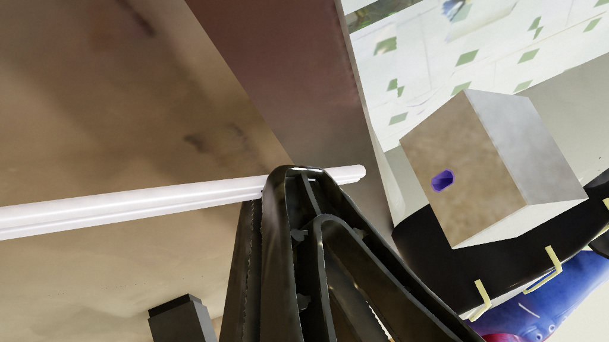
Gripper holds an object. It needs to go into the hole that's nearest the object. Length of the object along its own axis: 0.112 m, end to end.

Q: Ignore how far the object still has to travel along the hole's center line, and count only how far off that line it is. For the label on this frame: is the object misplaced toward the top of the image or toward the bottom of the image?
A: Top
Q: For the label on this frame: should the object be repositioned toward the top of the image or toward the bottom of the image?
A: Bottom
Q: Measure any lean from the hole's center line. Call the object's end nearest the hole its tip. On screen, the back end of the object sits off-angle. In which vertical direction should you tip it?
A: Up
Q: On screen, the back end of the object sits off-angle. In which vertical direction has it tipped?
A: Down
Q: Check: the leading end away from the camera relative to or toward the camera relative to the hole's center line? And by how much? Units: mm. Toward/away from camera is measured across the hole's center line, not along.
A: Away, 1.9 mm
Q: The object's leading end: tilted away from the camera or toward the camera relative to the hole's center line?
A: Away
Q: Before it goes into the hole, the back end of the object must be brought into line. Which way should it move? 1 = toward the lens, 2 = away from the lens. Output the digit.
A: 2
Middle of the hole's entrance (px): [442, 180]
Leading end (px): [358, 173]
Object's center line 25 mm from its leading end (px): [282, 183]
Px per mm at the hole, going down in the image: 3.6
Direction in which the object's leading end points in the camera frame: [0.70, -0.09, 0.71]
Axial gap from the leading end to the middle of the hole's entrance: 32.1 mm
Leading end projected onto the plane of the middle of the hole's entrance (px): [436, 170]
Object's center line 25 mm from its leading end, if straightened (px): [278, 175]
